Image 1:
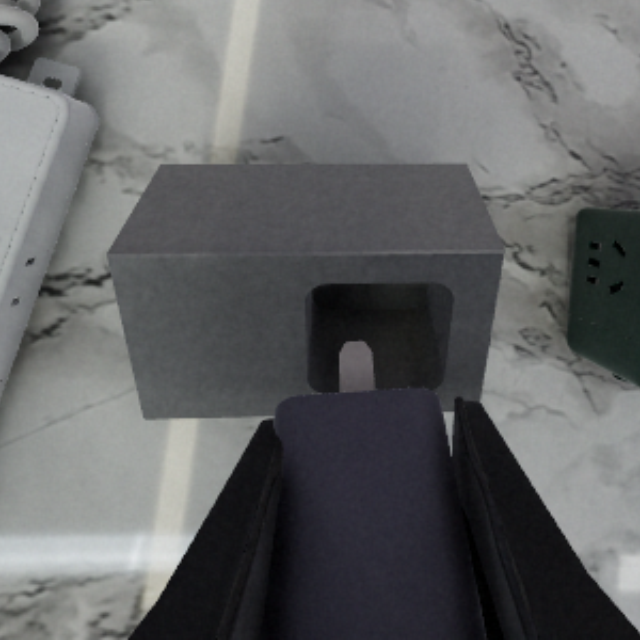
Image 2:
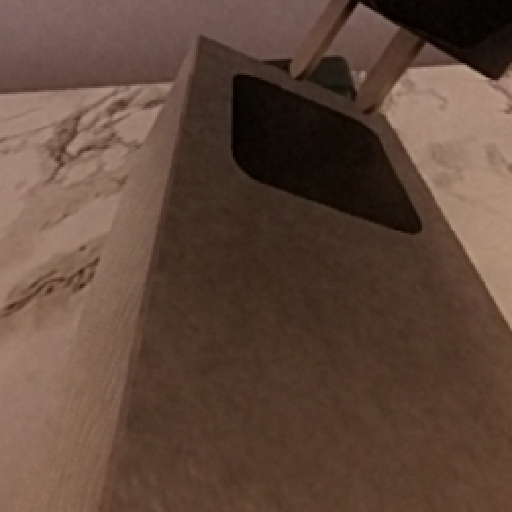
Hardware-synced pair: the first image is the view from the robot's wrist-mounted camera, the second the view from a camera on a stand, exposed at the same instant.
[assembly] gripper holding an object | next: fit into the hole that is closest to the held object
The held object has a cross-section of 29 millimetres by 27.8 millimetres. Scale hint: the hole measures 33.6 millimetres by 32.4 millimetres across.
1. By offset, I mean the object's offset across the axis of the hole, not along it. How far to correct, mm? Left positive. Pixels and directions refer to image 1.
-5.0 mm

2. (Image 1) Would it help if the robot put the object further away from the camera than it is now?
Yes

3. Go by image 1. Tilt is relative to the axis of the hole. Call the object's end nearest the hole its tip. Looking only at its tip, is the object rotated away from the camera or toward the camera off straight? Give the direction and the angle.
Toward the camera, 4°

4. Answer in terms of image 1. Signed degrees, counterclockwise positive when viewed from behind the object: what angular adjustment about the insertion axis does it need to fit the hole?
-3

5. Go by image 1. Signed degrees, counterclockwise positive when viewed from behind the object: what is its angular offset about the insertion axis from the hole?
+3

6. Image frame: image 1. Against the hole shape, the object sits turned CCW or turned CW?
CCW
